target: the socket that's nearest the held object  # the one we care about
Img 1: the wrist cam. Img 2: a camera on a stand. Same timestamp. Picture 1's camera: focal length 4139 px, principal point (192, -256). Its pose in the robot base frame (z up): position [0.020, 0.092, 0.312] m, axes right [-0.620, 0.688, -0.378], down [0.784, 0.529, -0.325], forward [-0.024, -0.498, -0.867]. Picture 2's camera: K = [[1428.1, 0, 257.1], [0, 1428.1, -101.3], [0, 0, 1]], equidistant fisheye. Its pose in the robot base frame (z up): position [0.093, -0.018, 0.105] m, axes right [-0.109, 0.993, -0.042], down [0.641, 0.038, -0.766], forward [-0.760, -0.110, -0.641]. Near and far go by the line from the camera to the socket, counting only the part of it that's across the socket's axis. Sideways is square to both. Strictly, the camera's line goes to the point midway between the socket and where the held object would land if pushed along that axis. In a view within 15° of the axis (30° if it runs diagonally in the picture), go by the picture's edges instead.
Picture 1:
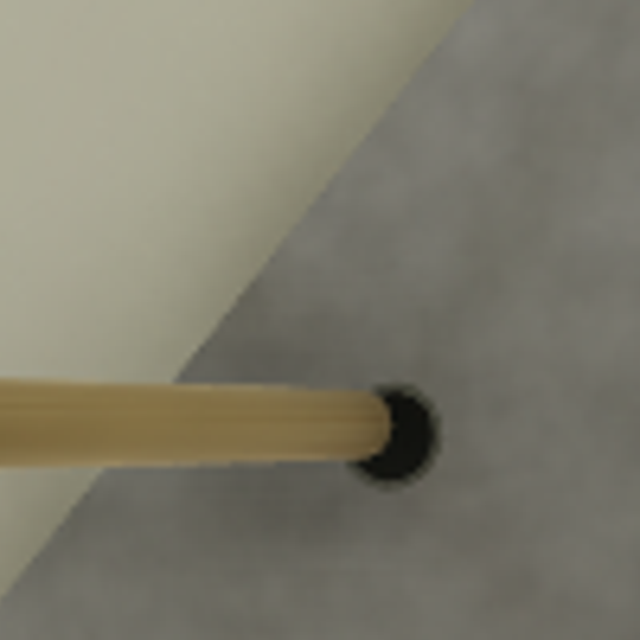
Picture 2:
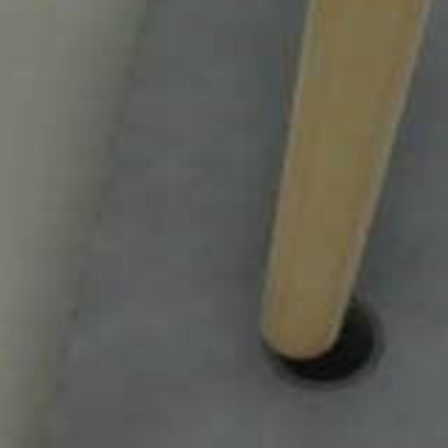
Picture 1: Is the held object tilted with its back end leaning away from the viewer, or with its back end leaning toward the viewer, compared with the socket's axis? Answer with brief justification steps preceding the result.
Leading end at (362, 424)
50 mm back along its center line: (95, 424)
If it were straight, that would be at (90, 278)
The difference has a component of 67.1 px toward the viewer
At about 14.34 px/mm, that's 67.1 / 14.34 = 4.7 mm
Its back end leans asin(4.7 / 50) = 5° that way, so its leading end points away from the viewer
Final answer: Toward
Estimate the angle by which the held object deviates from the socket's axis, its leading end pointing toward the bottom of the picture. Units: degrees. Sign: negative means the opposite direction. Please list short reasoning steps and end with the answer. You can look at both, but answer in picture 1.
Leading end at (362, 424)
50 mm back along its center line: (95, 424)
If it were straight, that would be at (90, 278)
The difference has a component of 124.8 px toward the bottom of the picture
At about 16.14 px/mm, that's 124.8 / 16.14 = 7.7 mm
Its back end leans asin(7.7 / 50) = 9° that way, so its leading end points toward the top of the picture
Final answer: -9
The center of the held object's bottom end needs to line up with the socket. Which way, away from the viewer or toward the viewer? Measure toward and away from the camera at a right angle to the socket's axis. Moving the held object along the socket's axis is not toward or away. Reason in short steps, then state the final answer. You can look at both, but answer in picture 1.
Picture 1: leading end at (362, 424), socket at (391, 436)
Picture 2: leading end at (299, 327), socket at (323, 339)
Let g be the gap along the axis, d the offset away from picture 1's camera, and s the offset downward in picture 1
s ≈ 0.2 mm
In picture 1 it looks 2.3 mm out along the axis: 0.38 g + 0.93 d = 2.3
In picture 2 it looks 0.8 mm out along the axis: 0.54 g - 0.1 d - 0.84 s = 0.8
Solving: g = 2.1 mm, d = 1.6 mm
Final answer: Toward
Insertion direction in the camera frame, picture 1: [0.38, 0.33, 0.87]
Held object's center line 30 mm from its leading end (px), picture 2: (358, 55)
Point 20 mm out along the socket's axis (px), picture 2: (321, 141)
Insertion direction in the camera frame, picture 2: [0.04, 0.77, 0.64]
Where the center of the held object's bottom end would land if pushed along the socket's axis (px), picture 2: (299, 344)
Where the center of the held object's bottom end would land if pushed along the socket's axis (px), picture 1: (371, 429)
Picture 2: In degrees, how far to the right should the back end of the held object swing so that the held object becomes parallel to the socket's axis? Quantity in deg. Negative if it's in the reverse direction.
-6
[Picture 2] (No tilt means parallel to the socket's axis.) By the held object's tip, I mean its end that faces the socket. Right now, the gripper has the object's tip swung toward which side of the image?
Left
